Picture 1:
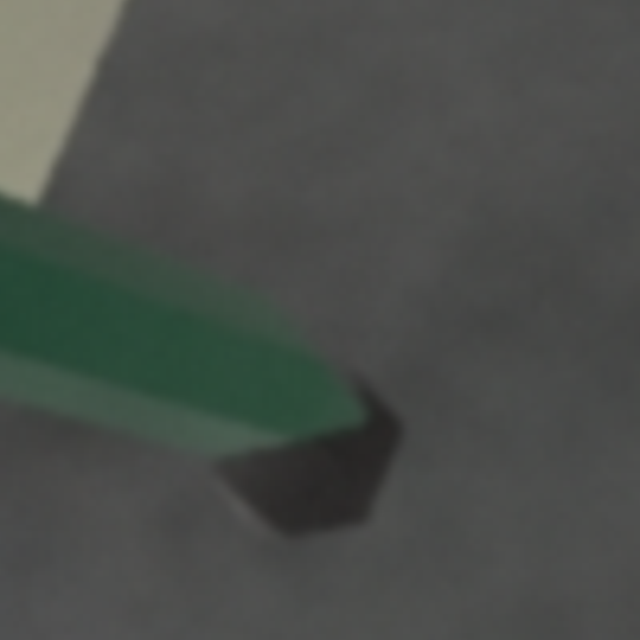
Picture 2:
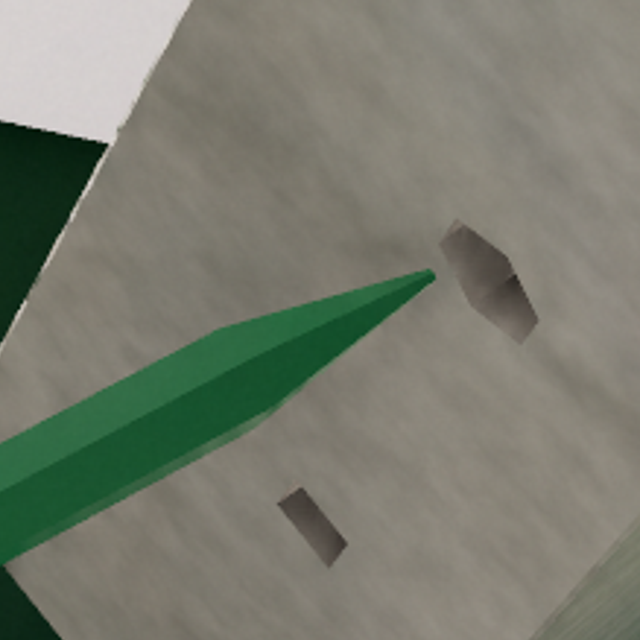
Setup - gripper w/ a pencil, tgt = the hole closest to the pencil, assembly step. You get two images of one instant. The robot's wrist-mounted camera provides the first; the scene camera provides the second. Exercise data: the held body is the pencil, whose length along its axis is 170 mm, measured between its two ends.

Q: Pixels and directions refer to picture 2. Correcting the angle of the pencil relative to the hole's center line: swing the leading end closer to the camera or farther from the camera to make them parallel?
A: closer
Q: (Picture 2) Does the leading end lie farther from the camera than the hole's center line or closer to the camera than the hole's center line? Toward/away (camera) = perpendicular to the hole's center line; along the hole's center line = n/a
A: farther
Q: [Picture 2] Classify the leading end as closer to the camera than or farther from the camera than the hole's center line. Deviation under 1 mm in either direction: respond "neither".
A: farther
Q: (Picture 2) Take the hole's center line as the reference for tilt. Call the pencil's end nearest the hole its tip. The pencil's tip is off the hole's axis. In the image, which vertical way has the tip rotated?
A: Down
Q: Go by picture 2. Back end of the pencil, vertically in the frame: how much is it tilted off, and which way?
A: 6.5°, up
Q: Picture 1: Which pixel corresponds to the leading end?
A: [357, 415]
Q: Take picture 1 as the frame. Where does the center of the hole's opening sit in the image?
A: [302, 447]
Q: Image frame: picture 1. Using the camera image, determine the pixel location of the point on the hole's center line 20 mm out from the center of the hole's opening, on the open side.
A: [158, 316]
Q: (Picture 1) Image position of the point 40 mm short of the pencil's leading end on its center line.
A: [61, 317]
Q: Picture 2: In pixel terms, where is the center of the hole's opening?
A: [488, 281]
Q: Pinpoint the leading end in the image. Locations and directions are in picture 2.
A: [431, 275]
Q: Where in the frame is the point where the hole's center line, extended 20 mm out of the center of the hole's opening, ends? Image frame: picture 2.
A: [260, 447]
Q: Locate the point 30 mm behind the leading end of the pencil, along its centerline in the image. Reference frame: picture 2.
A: [80, 461]
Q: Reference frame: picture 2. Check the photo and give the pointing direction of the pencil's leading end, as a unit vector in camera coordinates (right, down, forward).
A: [0.73, -0.42, 0.55]
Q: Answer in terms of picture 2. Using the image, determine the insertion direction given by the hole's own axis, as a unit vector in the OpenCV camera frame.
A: [0.73, -0.55, 0.40]
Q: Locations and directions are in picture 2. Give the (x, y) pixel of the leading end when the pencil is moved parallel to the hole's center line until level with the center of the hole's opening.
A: [455, 258]
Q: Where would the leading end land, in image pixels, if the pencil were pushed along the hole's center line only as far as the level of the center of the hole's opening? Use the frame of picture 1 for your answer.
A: [371, 428]
